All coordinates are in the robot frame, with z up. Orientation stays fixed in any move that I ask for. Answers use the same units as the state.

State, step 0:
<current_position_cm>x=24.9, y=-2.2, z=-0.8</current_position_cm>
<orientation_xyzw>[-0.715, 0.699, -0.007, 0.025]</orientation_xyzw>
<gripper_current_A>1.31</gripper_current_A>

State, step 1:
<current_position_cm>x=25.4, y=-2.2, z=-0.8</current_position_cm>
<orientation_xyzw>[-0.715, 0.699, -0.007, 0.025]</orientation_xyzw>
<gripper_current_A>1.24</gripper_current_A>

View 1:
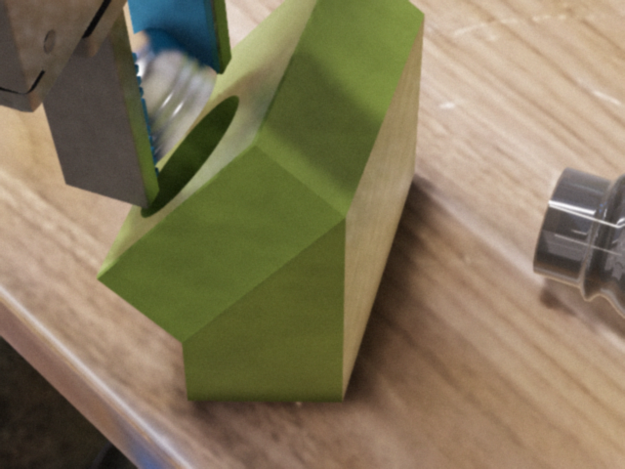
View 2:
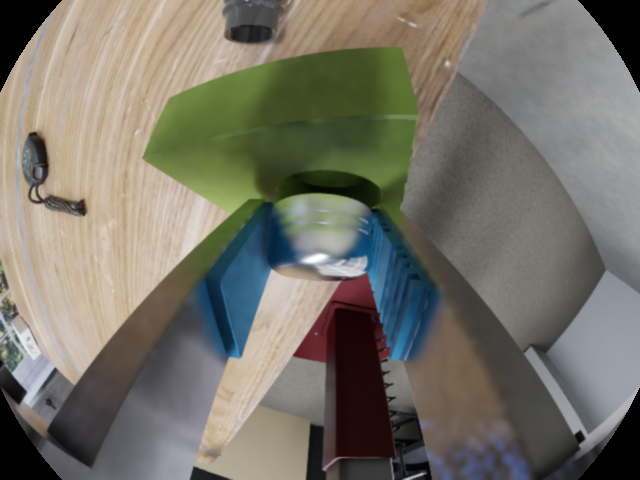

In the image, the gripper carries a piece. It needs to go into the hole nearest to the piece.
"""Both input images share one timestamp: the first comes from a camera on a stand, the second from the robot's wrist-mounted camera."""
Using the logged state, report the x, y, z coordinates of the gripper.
x=25.4, y=-2.2, z=-0.8
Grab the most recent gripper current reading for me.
1.24 A
